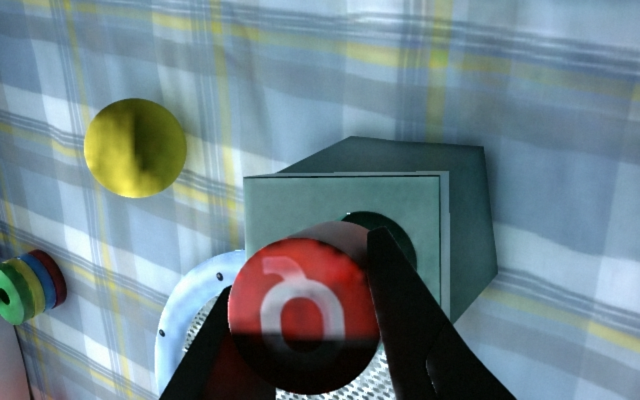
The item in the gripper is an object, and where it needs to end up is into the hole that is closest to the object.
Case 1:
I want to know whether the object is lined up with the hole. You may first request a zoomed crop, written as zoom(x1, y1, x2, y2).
zoom(230, 130, 490, 390)
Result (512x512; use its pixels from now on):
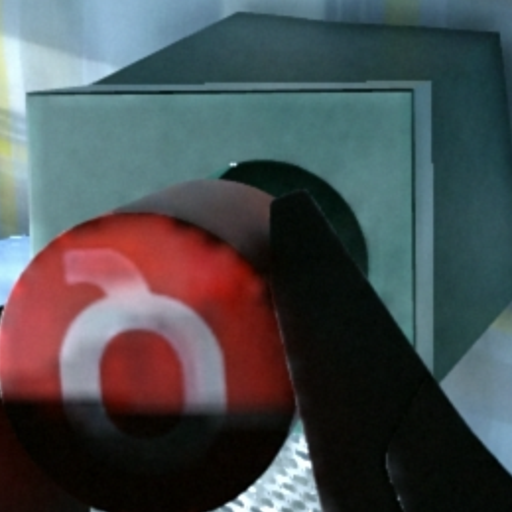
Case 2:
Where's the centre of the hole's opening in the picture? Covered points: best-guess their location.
[264, 262]
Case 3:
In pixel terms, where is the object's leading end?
[214, 306]
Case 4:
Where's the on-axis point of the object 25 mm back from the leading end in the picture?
[151, 360]
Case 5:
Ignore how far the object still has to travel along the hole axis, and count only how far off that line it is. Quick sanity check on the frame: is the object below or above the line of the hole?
Above
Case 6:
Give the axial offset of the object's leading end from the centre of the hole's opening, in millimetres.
55 mm
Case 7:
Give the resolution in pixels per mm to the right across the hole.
6.3
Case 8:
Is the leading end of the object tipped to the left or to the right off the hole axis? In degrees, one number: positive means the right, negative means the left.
0
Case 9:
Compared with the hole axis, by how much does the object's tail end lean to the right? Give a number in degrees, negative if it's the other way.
0
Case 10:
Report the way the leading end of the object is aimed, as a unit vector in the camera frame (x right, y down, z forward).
[0.27, -0.08, 0.96]
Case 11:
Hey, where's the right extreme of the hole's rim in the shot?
[368, 268]
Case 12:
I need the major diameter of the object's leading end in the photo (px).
260 px
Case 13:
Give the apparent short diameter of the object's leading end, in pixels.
244 px
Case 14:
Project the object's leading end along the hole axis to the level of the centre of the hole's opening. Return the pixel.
[302, 234]
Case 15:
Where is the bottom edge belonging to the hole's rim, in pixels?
[264, 364]
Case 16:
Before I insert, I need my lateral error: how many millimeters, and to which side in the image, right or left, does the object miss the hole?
6 mm, right
